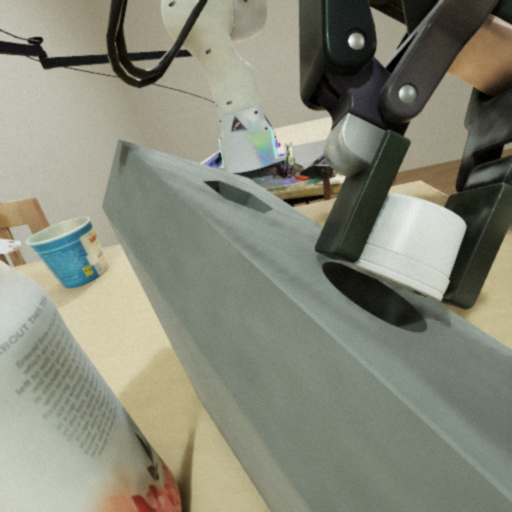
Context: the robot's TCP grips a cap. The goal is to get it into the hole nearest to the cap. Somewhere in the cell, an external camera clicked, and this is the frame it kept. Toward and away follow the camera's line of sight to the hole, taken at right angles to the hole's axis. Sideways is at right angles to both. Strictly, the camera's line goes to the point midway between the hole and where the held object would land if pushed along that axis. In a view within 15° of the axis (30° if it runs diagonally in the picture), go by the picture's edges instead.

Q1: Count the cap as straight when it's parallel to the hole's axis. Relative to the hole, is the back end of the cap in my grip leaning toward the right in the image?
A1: No
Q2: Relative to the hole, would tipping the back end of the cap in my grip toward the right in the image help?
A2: Yes
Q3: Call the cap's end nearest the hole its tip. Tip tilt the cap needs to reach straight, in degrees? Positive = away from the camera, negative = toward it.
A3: +16°
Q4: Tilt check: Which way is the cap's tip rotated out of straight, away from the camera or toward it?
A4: The tip is rotated 16° toward the camera.
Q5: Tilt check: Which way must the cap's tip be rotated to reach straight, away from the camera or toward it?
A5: The tip must be rotated 16° away from the camera.
